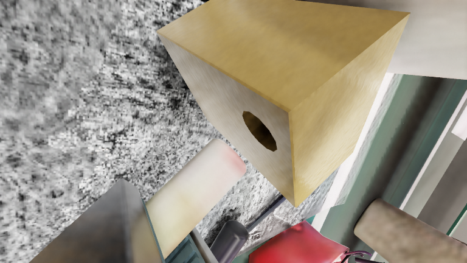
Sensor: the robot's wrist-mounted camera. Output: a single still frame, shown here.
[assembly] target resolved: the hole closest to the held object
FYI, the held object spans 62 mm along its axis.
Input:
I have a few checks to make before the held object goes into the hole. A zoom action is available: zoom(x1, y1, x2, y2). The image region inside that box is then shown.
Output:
zoom(100, 50, 310, 260)
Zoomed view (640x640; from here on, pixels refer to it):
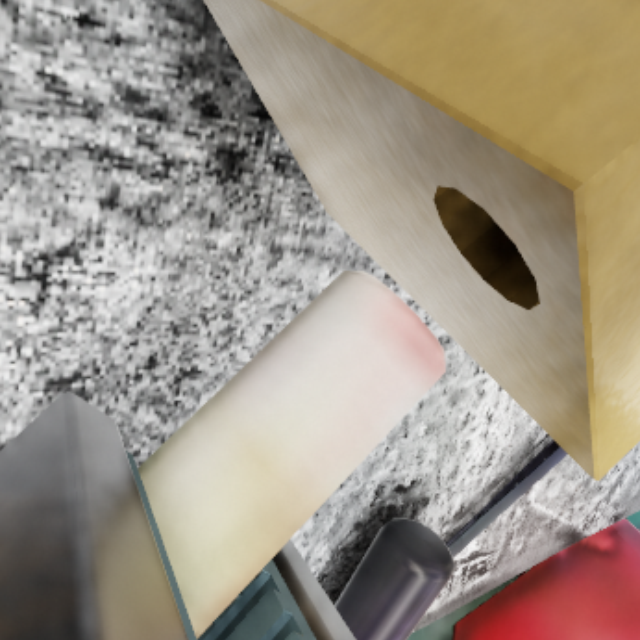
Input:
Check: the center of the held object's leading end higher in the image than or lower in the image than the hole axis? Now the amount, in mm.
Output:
higher, 0.1 mm
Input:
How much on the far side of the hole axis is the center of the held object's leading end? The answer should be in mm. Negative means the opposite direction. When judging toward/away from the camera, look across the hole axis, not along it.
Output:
-2.2
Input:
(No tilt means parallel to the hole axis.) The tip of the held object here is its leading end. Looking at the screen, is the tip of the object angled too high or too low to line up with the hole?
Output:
Too high
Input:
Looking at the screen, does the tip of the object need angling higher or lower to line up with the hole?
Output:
Lower
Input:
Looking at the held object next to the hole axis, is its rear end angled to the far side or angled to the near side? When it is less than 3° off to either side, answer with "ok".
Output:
ok
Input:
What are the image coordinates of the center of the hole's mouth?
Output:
(483, 248)
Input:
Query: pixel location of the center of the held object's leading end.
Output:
(402, 313)
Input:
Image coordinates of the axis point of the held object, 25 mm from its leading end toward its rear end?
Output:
(183, 535)
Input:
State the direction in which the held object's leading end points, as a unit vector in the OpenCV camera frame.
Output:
[0.70, -0.68, 0.23]
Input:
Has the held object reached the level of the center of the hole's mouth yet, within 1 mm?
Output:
no
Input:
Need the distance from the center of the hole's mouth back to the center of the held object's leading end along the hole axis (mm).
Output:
10.4 mm
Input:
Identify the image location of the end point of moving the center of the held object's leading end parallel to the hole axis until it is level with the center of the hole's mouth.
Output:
(488, 243)
